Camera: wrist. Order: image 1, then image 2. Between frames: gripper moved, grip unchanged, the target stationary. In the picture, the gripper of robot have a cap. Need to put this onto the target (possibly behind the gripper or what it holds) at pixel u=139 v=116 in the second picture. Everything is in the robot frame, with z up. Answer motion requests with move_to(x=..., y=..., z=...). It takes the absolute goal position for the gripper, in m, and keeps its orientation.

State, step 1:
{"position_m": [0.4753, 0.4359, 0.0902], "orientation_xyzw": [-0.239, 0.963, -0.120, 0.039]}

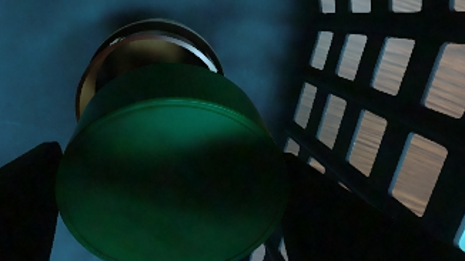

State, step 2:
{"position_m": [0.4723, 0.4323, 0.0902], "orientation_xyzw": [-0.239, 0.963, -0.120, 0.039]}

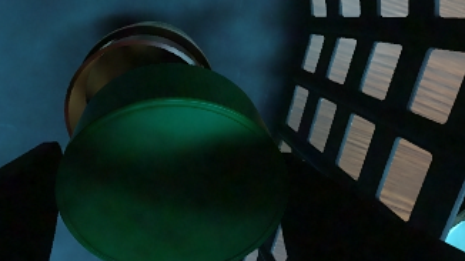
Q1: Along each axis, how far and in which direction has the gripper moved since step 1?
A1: [-0.0030, -0.0036, 0.0000]
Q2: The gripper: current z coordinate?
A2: 0.0902
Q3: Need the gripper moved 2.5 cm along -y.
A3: move_to(x=0.4723, y=0.4073, z=0.0902)
